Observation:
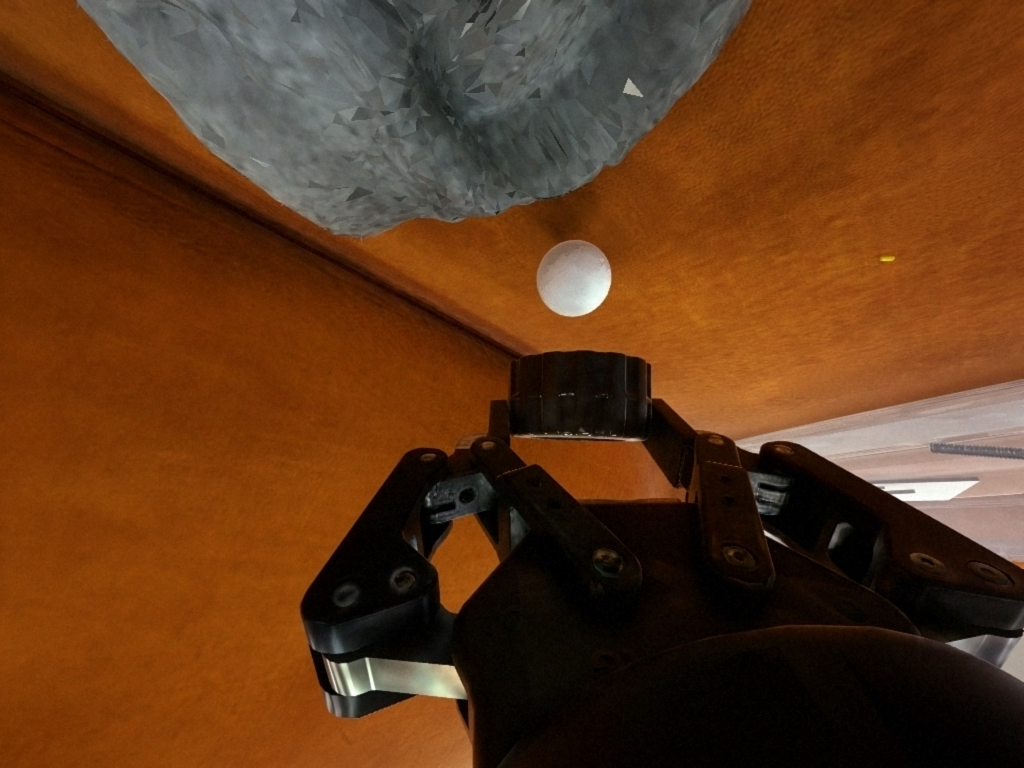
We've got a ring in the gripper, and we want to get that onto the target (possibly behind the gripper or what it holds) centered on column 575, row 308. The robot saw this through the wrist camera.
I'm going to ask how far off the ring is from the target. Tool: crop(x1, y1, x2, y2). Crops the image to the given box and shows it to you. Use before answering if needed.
crop(500, 210, 750, 460)
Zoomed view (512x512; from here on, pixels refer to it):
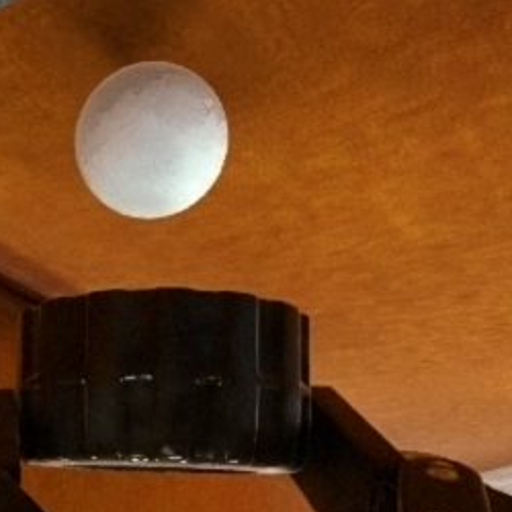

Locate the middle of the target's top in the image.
(153, 202)

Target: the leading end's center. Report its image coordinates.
(158, 321)

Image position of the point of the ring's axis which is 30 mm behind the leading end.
(157, 461)

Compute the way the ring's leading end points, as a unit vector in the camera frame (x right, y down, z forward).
[0.04, -0.98, 0.17]

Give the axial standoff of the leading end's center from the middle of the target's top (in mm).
33.6 mm

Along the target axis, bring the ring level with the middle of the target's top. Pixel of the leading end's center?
(150, 195)

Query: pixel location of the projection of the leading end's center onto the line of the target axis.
(161, 327)

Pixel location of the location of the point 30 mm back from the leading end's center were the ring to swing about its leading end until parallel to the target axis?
(165, 454)

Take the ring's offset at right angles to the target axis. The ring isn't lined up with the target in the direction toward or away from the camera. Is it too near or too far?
Too near

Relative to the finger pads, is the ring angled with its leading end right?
yes

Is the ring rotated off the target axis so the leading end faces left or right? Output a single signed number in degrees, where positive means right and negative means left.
4

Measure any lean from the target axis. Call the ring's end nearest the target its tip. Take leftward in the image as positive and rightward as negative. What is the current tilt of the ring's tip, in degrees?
-4°

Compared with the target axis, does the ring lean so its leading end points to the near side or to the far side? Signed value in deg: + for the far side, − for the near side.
-15

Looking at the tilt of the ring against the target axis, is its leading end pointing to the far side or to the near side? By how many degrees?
near side, 15°

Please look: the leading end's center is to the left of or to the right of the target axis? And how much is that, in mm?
left, 0.6 mm

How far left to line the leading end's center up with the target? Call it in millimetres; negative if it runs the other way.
-0.6

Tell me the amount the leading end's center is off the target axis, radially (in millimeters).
2.8 mm
